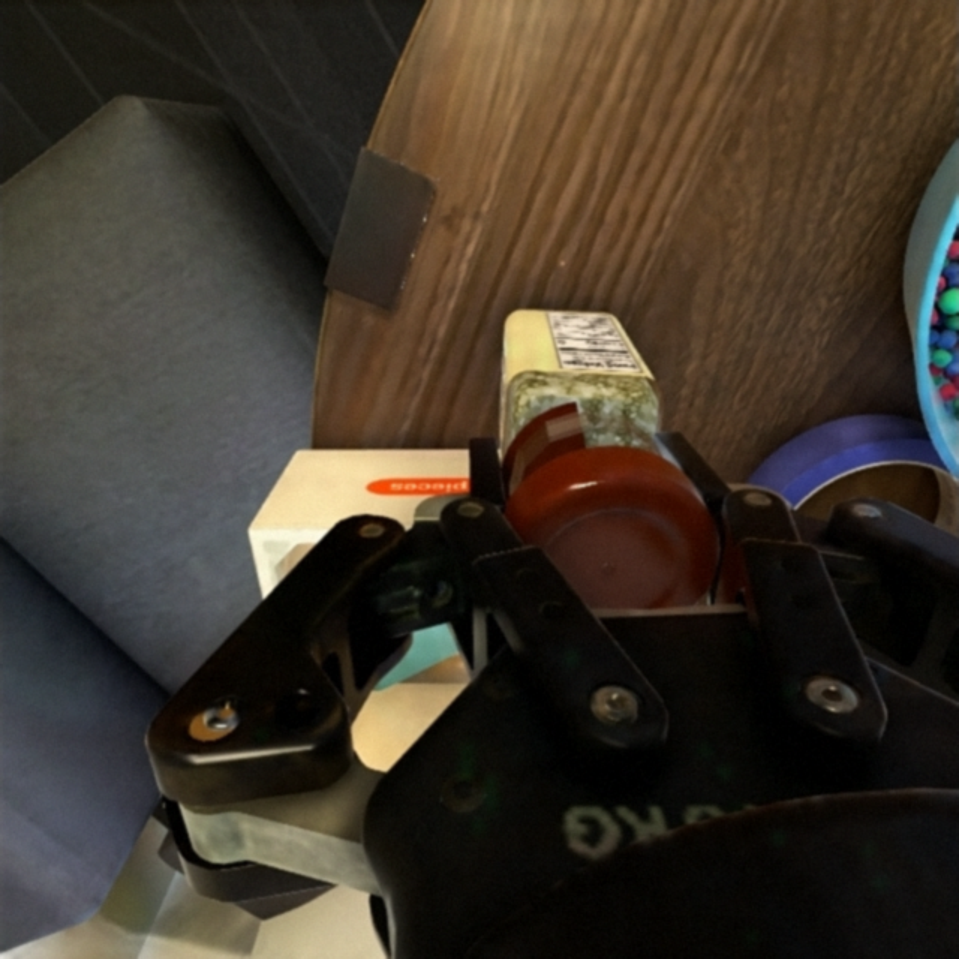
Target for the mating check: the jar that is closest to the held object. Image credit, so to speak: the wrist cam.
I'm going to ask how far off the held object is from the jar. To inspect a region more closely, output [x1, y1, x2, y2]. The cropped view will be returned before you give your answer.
[420, 270, 770, 620]
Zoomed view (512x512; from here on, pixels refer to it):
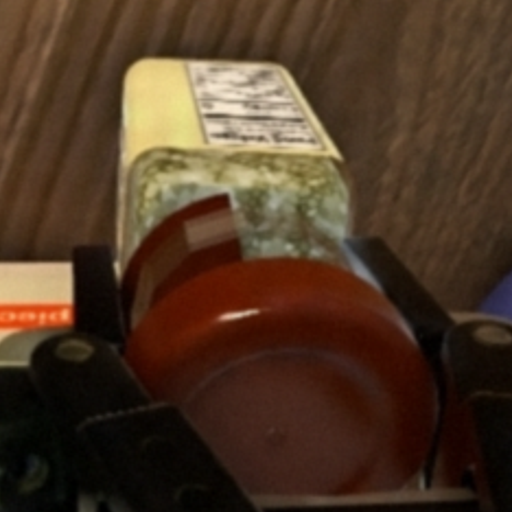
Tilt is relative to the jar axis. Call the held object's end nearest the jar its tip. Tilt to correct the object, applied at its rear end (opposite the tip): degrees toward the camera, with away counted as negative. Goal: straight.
3°
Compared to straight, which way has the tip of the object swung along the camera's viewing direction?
Toward the camera
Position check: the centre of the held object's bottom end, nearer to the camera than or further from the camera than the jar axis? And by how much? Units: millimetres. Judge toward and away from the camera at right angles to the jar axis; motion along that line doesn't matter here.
2.1 mm nearer
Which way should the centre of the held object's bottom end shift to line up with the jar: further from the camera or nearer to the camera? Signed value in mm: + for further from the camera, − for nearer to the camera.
2.1
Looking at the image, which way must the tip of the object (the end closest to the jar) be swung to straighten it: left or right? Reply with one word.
right
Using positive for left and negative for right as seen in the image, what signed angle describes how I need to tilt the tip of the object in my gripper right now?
-2°
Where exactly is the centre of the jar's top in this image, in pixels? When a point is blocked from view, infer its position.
x=248, y=333
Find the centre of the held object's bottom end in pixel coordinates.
x=260, y=388
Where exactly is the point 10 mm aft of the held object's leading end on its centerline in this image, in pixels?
x=274, y=430
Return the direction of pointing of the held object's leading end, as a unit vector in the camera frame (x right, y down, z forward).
[-0.04, -0.51, 0.86]
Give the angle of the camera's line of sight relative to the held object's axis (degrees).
38
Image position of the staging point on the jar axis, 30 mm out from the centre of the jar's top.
x=276, y=440
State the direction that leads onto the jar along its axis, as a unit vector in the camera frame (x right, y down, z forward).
[0.02, -0.47, 0.88]
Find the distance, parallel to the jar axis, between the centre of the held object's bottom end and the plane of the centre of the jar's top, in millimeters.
19.9 mm
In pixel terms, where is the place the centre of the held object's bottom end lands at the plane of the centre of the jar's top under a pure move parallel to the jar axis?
x=244, y=322
